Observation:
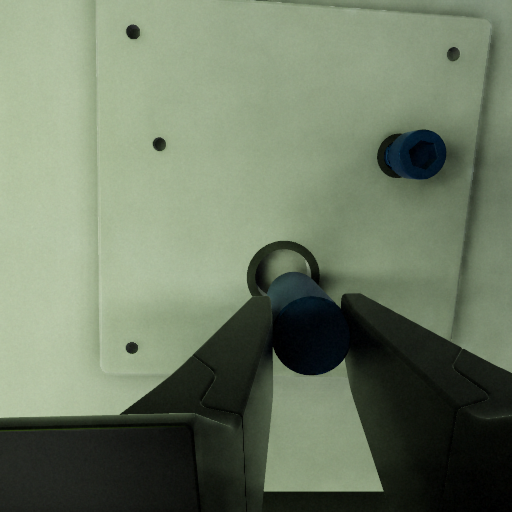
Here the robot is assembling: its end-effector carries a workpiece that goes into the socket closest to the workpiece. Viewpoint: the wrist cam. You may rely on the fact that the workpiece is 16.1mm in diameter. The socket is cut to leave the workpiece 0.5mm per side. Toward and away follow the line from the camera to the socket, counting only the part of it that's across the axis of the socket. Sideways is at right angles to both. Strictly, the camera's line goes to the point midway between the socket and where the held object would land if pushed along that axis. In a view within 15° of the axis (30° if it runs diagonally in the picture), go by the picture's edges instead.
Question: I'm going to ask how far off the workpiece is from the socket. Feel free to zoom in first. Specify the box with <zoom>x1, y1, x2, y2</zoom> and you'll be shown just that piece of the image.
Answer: <zoom>190, 200, 390, 400</zoom>
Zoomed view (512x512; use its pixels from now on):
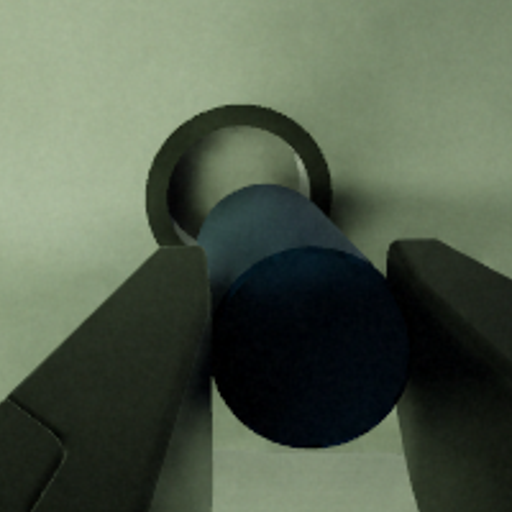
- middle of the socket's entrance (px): [238, 197]
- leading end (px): [264, 251]
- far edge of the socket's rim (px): [271, 258]
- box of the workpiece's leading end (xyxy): [196, 183, 332, 318]
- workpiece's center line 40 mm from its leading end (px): [300, 324]
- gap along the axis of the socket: 2.5 mm
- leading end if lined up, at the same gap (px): [241, 202]
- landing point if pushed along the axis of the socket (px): [261, 245]

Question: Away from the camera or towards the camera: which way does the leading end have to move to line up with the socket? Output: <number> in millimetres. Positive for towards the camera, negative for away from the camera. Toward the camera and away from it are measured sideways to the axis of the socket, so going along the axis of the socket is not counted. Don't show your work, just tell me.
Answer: 6.6

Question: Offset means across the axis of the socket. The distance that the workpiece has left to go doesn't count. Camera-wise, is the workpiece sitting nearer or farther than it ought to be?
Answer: farther

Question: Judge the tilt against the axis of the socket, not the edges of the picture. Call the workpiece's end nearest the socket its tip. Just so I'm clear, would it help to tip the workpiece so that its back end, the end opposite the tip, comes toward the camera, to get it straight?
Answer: No
